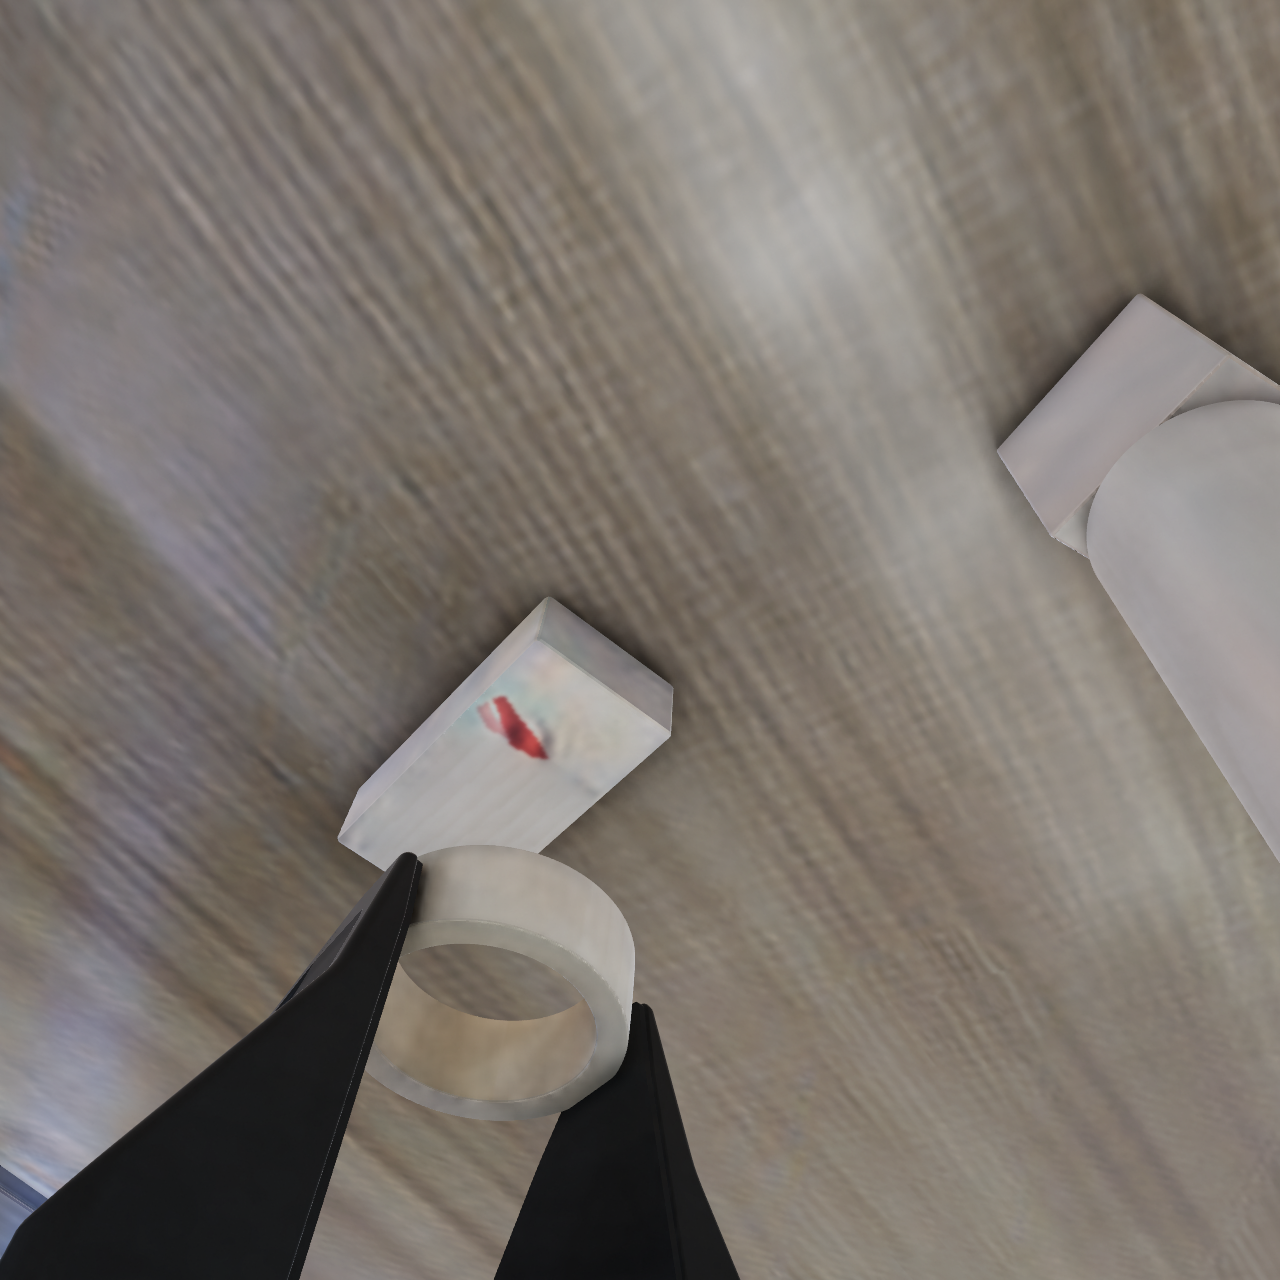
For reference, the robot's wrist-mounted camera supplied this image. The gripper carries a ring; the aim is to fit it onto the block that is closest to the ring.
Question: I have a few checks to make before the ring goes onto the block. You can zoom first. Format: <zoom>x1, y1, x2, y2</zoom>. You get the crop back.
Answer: <zoom>20, 460, 790, 1230</zoom>
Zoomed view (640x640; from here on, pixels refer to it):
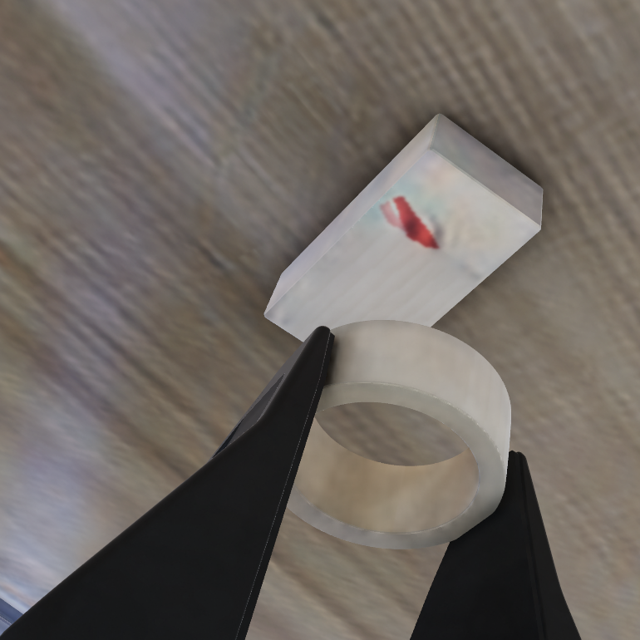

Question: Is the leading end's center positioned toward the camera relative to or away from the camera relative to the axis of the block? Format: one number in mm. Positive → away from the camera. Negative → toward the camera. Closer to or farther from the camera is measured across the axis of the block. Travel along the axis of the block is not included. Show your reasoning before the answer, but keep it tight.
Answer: Leading end at (397, 404), block at (395, 275)
Gap along the axis ≈ 30.7 mm
Pushed straight on, it lands at (425, 296)
Its miss has a component of 11.8 px away from the camera
Scale that way ≈ 3.63 px/mm
Offset = 11.8 / 3.63 = 3.3 mm
So: +3.3

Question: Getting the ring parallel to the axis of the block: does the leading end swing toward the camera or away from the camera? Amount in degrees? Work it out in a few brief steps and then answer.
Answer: Leading end at (397, 404)
10 mm back along its center line: (387, 448)
If it were straight, that would be at (386, 448)
The difference has a component of 0.2 px toward the camera
At about 3.89 px/mm, that's 0.2 / 3.89 = 0.1 mm
Its tail end leans asin(0.1 / 10) = 1° that way, so its leading end points away from the camera
So: 1° toward

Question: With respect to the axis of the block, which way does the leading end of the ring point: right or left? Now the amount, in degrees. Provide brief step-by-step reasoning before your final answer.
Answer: Leading end at (397, 404)
10 mm back along its center line: (387, 448)
If it were straight, that would be at (386, 448)
The difference has a component of 1.0 px right
At about 5.77 px/mm, that's 1.0 / 5.77 = 0.2 mm
Its tail end leans asin(0.2 / 10) = 1° that way, so its leading end points left
So: 1° left

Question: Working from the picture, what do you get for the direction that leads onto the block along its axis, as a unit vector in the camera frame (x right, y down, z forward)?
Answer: [0.08, -0.51, 0.86]

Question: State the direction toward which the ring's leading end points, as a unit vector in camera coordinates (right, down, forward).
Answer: [0.06, -0.51, 0.86]

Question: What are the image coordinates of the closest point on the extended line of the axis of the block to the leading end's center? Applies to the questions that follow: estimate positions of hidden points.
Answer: (362, 382)
